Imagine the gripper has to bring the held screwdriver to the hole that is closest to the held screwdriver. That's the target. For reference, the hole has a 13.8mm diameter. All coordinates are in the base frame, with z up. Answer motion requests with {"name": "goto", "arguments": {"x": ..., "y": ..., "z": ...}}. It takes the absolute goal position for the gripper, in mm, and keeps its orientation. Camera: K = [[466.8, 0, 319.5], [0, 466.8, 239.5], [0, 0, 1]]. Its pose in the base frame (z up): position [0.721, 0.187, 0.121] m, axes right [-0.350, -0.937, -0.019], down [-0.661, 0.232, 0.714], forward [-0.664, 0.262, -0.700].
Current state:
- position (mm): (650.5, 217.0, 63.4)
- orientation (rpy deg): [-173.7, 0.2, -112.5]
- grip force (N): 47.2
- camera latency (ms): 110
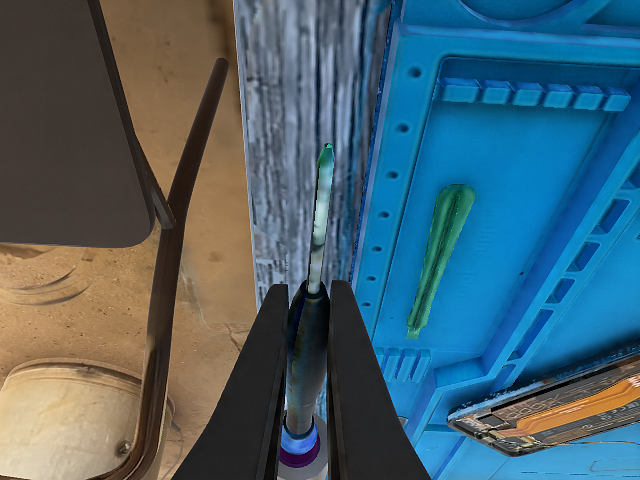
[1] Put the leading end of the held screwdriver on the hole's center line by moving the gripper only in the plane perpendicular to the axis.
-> {"name": "goto", "arguments": {"x": 650.5, "y": 217.0, "z": 63.1}}
